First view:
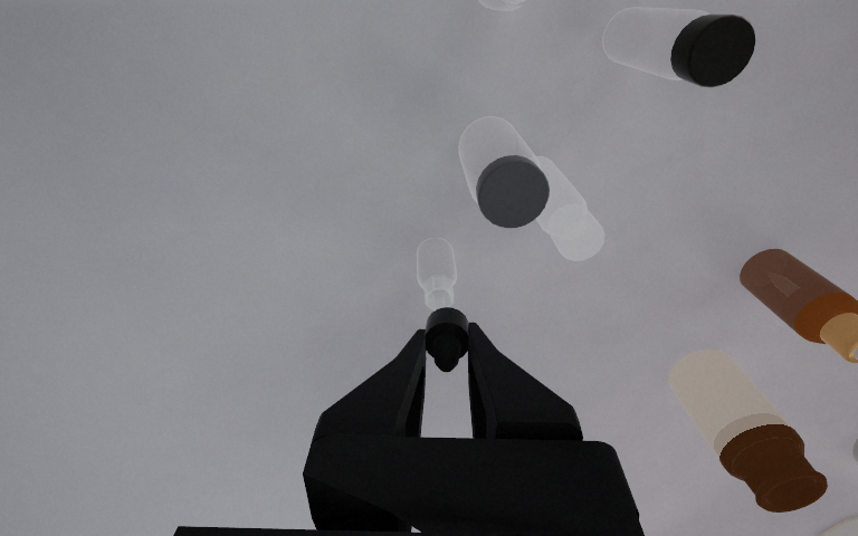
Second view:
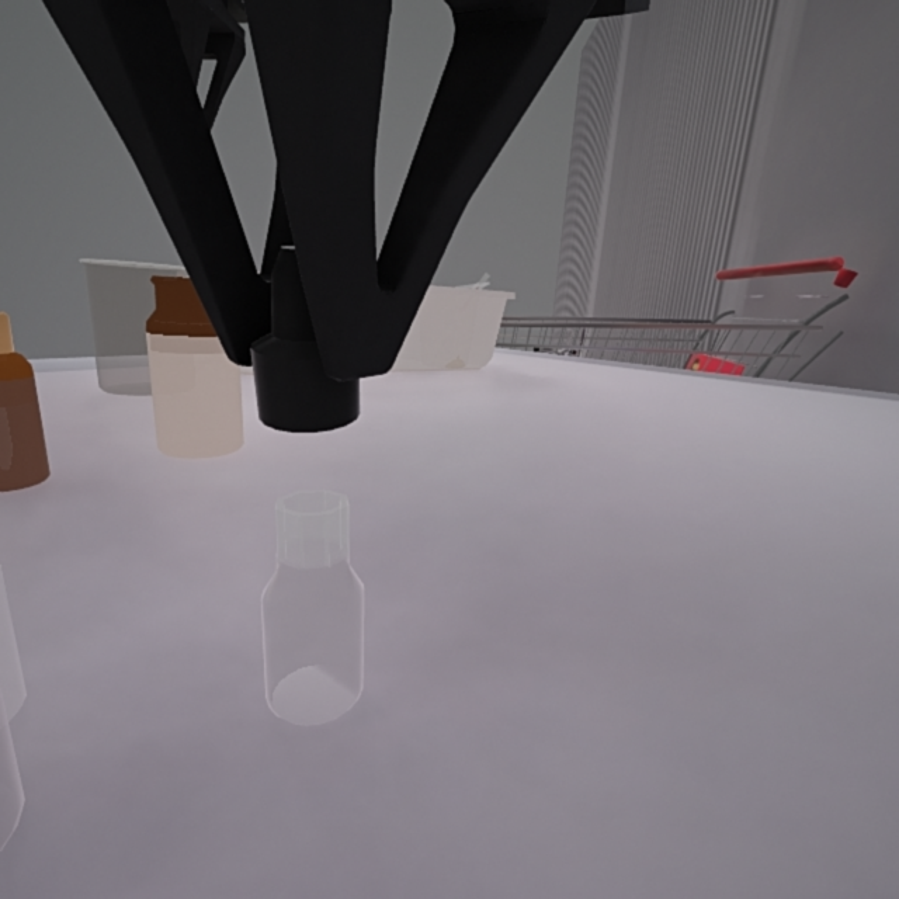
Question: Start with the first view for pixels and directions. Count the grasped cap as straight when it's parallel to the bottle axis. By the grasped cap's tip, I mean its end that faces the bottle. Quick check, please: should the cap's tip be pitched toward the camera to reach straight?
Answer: Yes

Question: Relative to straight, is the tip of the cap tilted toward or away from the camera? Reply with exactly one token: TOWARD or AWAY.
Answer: AWAY

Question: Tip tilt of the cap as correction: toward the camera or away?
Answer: As correction, the tip should be tilted 9° toward the camera.

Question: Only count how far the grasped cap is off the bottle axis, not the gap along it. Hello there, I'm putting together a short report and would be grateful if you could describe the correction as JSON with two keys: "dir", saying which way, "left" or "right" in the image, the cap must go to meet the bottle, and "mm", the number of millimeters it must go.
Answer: {"dir": "left", "mm": 2.3}

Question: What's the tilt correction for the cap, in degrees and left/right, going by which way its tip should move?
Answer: 3° left

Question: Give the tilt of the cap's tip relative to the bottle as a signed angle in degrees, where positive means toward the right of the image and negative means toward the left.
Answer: +3°

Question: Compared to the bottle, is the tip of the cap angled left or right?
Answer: Right.

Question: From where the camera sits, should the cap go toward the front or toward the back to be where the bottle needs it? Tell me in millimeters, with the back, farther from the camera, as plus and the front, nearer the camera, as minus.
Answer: -2.6 mm
